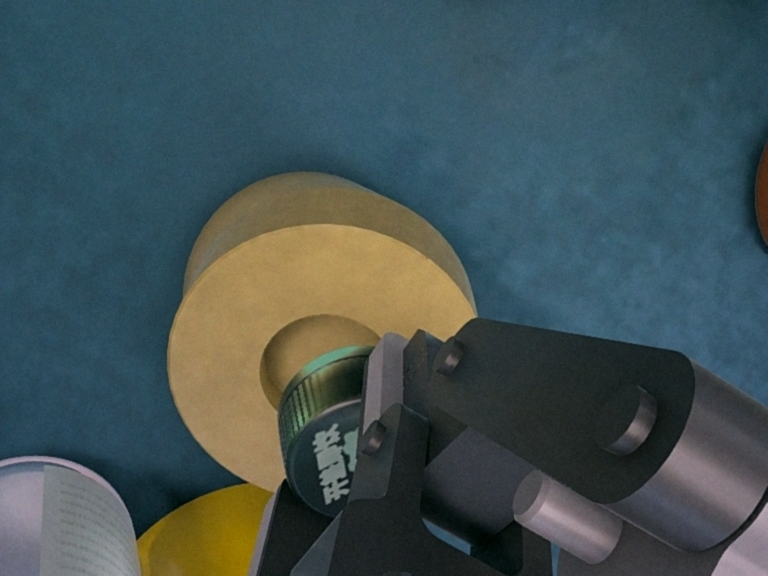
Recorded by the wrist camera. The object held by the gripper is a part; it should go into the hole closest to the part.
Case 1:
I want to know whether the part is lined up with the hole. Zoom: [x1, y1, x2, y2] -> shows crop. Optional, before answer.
[150, 140, 560, 550]
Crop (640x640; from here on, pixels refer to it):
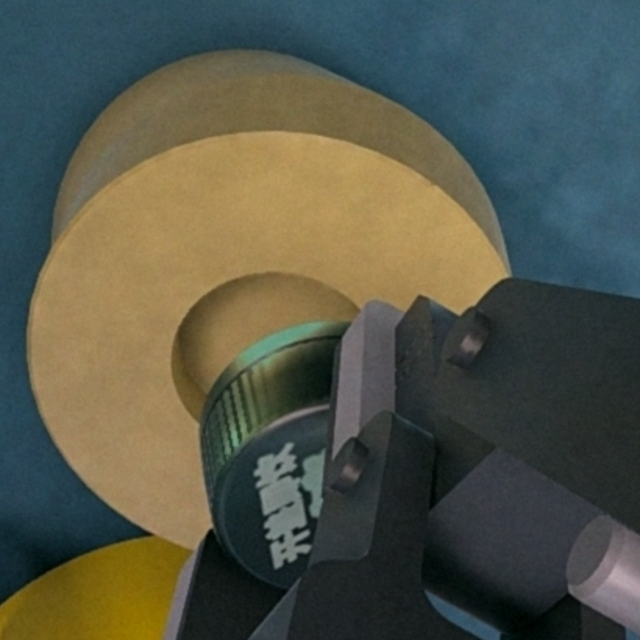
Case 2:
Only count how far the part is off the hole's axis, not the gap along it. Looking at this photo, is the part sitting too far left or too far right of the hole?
It's sitting too far right.
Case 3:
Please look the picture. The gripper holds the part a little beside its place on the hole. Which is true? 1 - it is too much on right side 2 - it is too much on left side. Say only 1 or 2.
1
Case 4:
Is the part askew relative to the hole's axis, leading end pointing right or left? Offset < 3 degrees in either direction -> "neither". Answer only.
left
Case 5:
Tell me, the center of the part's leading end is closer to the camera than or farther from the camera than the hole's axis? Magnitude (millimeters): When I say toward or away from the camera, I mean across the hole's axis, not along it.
12.4 mm closer
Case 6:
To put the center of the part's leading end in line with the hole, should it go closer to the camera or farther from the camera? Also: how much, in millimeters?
12.4 mm farther
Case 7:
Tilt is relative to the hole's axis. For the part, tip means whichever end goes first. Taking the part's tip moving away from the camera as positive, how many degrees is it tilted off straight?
-3.7°
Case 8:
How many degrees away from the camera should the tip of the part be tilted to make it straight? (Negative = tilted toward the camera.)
3.7°
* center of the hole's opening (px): (276, 366)
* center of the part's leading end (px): (318, 420)
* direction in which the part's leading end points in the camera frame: [-0.22, -0.48, 0.85]
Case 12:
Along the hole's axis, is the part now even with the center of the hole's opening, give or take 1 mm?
no
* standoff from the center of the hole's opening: 34.2 mm
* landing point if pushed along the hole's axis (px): (323, 297)
